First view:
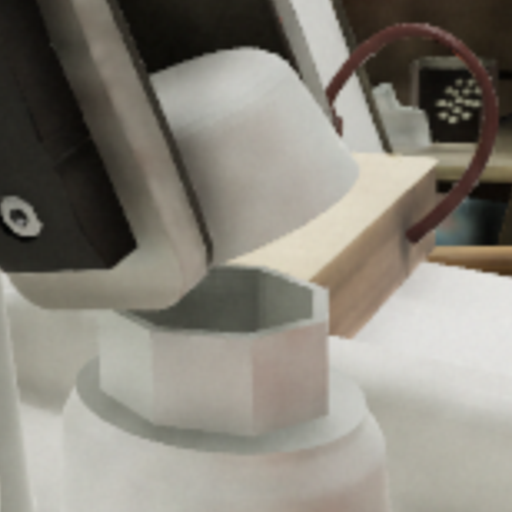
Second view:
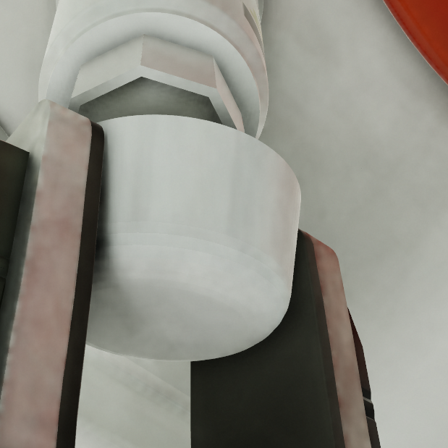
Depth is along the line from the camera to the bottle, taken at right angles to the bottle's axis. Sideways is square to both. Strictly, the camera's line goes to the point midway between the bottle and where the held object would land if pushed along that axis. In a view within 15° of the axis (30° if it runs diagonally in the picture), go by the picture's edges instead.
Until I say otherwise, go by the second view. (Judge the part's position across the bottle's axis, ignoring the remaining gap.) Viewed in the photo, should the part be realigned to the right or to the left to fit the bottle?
Left
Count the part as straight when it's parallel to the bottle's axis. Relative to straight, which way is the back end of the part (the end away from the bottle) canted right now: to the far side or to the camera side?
Far side
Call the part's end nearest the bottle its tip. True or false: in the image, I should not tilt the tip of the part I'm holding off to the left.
False
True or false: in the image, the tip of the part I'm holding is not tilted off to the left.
True
